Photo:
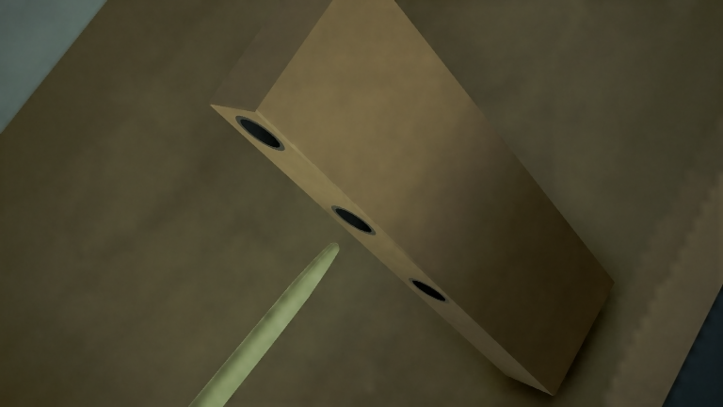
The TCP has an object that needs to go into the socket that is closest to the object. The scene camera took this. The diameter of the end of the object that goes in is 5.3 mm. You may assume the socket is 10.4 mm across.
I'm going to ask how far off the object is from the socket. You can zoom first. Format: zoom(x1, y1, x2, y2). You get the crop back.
zoom(250, 160, 410, 320)
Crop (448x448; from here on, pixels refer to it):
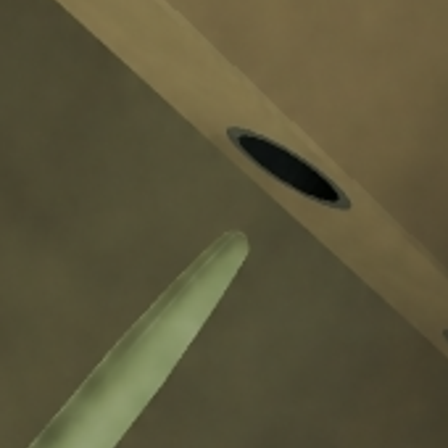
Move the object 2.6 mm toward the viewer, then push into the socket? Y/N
No. That move goes the wrong way. Tilt the object's tail end 6° to the right and 17° away from the viewer, pivoting on its leading end. Move the object 2.6 mm away from the viewer. Then slide it straight in.
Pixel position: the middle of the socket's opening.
(288, 168)
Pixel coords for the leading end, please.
(241, 236)
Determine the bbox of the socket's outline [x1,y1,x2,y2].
[238, 135, 339, 201]
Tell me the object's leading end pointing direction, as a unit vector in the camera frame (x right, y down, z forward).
[0.55, -0.66, 0.51]
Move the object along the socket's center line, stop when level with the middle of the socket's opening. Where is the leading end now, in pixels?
(289, 161)
